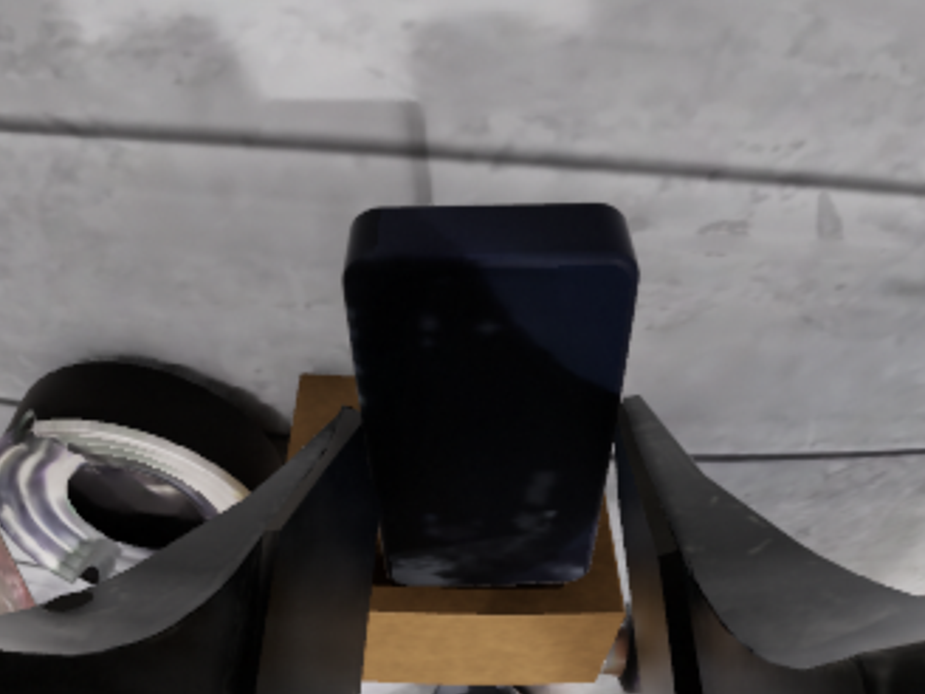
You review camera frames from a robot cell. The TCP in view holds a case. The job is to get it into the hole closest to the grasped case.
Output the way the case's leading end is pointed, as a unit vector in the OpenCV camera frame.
[0.02, 0.82, 0.58]

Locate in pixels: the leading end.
(487, 560)

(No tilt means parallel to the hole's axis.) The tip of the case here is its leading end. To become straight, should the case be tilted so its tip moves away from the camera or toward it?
It should be tilted so its tip moves toward the camera.

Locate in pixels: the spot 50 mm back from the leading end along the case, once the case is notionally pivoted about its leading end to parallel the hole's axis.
(517, 395)

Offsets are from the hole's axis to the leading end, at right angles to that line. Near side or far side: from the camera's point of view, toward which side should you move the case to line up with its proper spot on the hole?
Far side

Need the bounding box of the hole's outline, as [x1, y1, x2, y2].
[365, 531, 565, 588]

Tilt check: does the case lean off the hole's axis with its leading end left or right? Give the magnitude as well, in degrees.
right, 4.9°

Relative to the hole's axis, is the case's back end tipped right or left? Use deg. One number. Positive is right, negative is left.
-4.9

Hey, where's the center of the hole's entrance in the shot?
(465, 561)

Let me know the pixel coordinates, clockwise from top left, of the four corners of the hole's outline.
(368, 531), (559, 535), (565, 588), (365, 585)

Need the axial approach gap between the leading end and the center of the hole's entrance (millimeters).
5 mm

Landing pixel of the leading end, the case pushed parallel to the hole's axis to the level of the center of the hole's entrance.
(485, 572)
